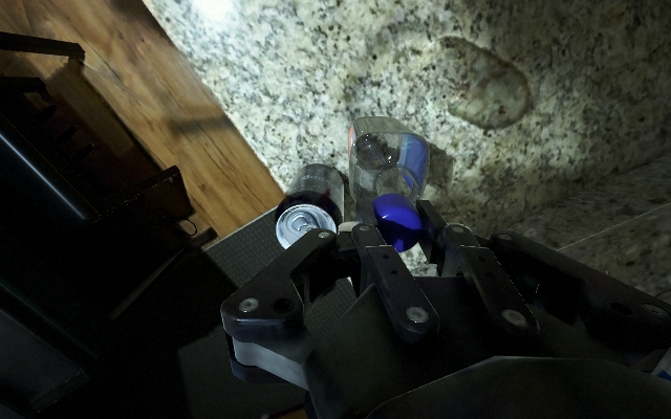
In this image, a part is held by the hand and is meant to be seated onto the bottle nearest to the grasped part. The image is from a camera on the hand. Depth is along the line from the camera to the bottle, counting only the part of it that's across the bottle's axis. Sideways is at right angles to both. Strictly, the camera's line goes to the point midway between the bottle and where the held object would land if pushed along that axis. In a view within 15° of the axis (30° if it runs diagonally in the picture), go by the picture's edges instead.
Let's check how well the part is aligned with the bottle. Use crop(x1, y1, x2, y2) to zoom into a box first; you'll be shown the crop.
crop(330, 140, 450, 260)
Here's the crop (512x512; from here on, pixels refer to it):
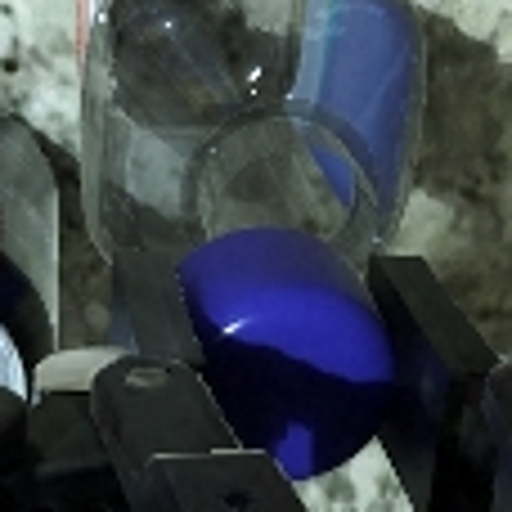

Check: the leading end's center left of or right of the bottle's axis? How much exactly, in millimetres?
Left, 10.1 mm

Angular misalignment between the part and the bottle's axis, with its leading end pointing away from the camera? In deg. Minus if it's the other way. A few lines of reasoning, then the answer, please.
If it were straight, the part would be seen about 27° from end-on
It's seen about 32° from end-on
Its back end leans 32 - 27 = 5° away from the camera, so its leading end points towards the camera
So: -5

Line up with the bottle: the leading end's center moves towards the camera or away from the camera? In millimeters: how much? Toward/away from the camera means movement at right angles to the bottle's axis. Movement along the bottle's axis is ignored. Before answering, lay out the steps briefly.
Leading end at (257,324), bottle at (294,228)
Gap along the axis ≈ 13.3 mm
Pushed straight on, it lands at (245,287)
Its miss has a component of 37.1 px away from the camera
Scale that way ≈ 6.05 px/mm
Offset = 37.1 / 6.05 = 6.1 mm
So: Towards, 6.1 mm

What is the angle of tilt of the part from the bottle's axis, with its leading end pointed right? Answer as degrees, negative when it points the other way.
-1
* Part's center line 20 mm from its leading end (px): (287,402)
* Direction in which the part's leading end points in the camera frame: [-0.02, -0.48, 0.88]
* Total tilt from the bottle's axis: 5°
